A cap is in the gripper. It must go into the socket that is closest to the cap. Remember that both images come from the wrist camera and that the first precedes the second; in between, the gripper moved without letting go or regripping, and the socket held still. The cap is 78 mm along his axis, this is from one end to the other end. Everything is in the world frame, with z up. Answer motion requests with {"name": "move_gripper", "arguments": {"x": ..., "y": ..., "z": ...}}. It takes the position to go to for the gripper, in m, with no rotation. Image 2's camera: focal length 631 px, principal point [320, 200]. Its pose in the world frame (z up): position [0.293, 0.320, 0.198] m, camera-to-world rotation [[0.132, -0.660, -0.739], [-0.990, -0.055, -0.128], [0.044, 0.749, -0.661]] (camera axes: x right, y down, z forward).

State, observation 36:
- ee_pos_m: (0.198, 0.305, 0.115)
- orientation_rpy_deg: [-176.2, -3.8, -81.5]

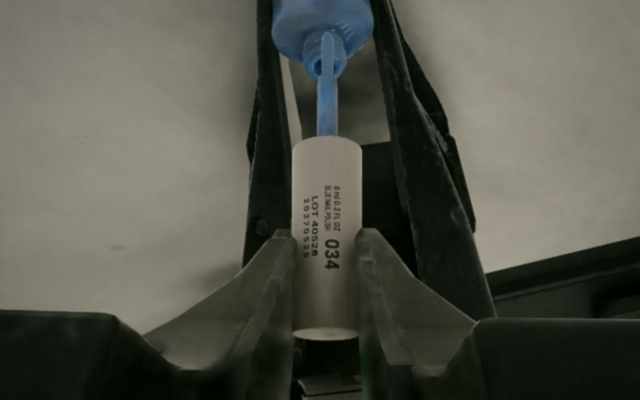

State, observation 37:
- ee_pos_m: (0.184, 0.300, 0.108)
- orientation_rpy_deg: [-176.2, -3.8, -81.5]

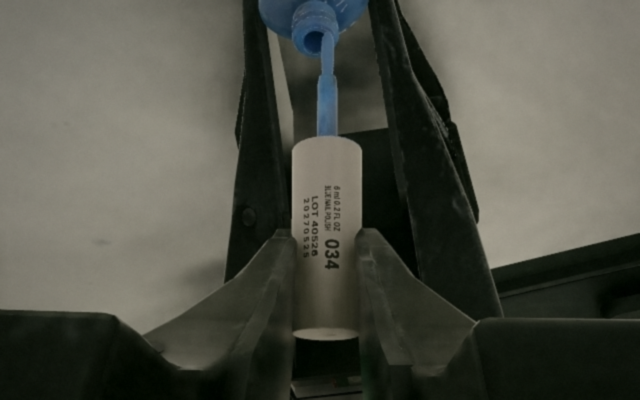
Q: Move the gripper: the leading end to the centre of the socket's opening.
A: {"name": "move_gripper", "arguments": {"x": 0.180, "y": 0.303, "z": 0.106}}

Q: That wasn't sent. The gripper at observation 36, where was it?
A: (0.198, 0.305, 0.115)

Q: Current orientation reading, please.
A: [-176.2, -3.8, -81.5]
